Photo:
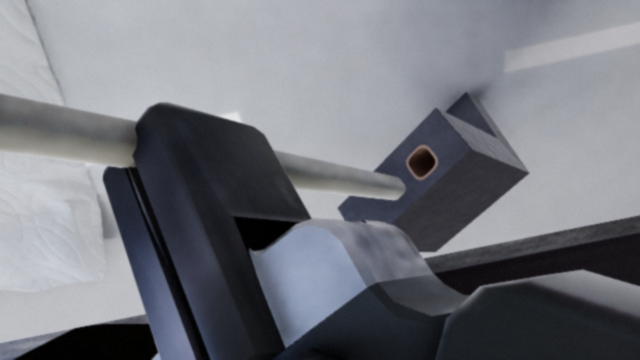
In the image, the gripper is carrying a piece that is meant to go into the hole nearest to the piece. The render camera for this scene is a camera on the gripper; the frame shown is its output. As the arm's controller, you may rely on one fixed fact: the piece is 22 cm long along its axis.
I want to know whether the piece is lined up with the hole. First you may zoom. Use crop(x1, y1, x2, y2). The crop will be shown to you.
crop(340, 110, 470, 240)
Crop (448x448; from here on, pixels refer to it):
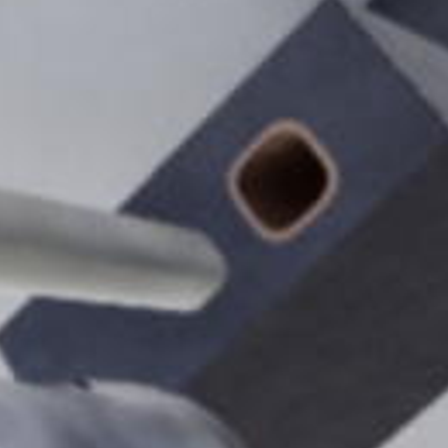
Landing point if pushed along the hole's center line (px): [253, 283]
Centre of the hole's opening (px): [281, 180]
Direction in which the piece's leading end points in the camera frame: [0.57, 0.09, 0.81]
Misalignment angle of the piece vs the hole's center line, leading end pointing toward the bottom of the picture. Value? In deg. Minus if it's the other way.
0
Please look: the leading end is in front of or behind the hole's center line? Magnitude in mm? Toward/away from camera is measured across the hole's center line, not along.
0 mm
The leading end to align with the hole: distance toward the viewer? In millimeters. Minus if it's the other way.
0
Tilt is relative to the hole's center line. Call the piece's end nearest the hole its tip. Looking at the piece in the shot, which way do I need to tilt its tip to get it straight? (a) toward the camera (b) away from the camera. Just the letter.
a
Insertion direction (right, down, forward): [0.65, 0.12, 0.75]
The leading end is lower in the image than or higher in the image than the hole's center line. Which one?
Lower
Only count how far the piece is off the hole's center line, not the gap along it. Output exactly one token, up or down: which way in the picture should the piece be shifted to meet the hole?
up
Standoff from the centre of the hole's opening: 10 mm
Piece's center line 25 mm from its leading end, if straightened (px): [1, 232]
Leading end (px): [193, 271]
